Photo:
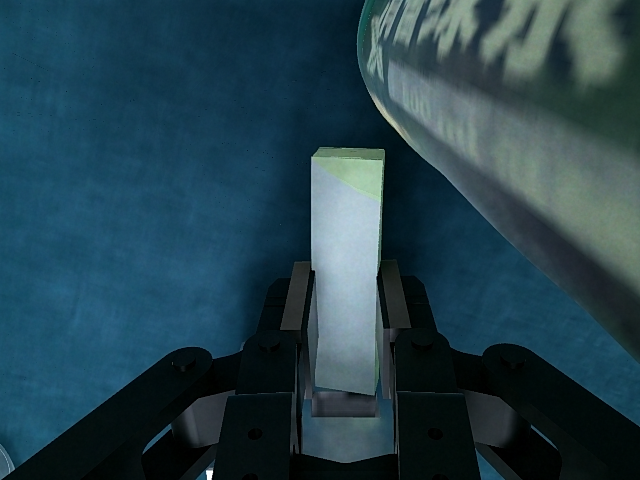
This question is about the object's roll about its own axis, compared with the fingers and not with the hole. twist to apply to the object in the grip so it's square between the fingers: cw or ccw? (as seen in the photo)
ccw
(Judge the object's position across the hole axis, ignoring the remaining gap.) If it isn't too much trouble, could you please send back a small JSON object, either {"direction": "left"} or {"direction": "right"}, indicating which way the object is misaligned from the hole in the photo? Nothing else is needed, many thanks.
{"direction": "right"}
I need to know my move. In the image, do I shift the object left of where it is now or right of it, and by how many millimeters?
Left of it, 1 mm
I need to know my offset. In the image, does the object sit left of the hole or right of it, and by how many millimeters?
Right of it, 1 mm
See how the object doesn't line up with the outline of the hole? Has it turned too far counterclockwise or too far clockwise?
clockwise
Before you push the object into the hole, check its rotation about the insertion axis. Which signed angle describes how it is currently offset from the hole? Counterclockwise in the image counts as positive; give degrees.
-15°
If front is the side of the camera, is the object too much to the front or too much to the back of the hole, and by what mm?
Too much to the back, 5 mm.
